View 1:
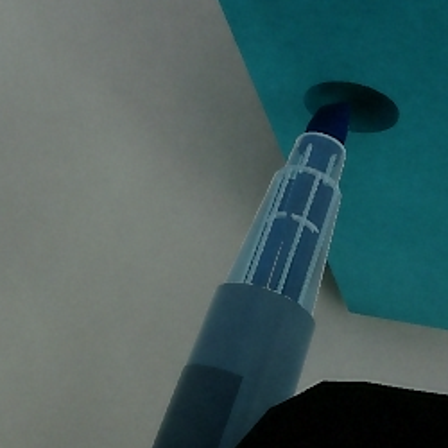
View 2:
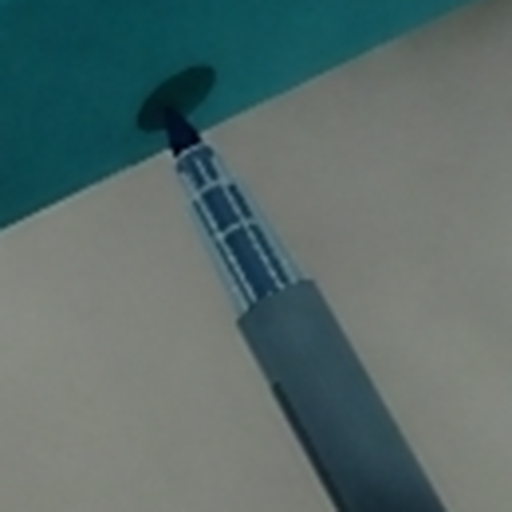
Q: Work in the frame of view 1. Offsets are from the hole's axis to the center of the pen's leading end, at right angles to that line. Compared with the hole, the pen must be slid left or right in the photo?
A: Right
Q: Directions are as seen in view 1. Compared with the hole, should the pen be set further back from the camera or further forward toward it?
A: Further back
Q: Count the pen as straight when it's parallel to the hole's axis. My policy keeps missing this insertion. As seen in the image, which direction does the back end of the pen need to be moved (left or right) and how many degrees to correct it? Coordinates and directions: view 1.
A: Right, 5 degrees
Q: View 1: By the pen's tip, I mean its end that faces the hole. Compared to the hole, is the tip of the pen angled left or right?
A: Right.
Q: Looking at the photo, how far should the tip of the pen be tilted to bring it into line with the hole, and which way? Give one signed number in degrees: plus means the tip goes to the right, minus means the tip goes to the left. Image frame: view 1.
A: -5°
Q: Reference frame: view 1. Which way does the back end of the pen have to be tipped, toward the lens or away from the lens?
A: Away from the lens
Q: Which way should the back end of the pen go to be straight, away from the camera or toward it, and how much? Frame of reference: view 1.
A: Away from the camera, 5 degrees.
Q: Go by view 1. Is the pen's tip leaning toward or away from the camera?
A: It's leaning away from the camera.
